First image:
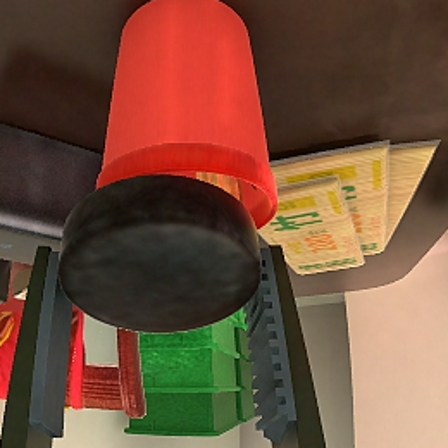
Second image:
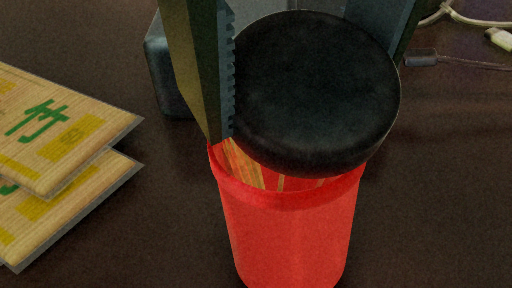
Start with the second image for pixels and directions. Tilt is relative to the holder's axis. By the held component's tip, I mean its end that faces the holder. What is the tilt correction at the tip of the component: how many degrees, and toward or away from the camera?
18° toward the camera

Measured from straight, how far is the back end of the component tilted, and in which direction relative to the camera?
18°, toward the camera

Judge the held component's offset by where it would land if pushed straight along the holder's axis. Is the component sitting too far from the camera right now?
Yes

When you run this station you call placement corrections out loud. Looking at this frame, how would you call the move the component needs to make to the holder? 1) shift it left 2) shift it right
1

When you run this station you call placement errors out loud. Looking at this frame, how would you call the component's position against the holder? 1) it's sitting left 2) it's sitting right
2

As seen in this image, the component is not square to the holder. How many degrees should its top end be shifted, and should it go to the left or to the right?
9 degrees, to the left

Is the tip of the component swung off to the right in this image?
No.
